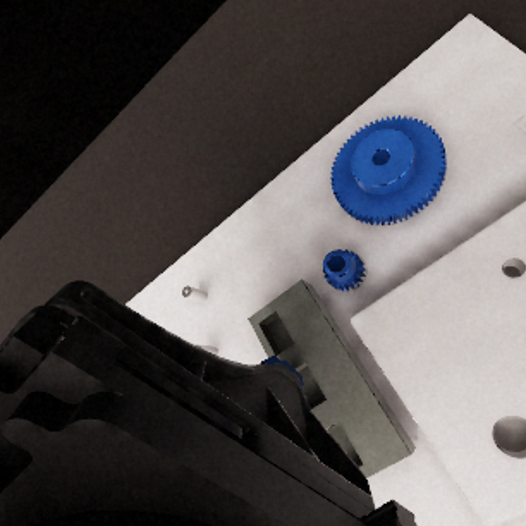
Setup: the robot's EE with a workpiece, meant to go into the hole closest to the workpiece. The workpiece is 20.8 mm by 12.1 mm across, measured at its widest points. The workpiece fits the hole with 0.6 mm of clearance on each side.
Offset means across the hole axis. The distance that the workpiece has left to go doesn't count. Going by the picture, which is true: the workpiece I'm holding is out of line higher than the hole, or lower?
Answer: higher

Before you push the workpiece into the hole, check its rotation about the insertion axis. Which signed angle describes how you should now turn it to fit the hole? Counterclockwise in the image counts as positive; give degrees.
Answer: -14.3°

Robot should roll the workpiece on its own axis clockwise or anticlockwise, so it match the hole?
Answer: clockwise

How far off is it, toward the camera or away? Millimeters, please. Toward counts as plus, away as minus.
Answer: -6.6 mm
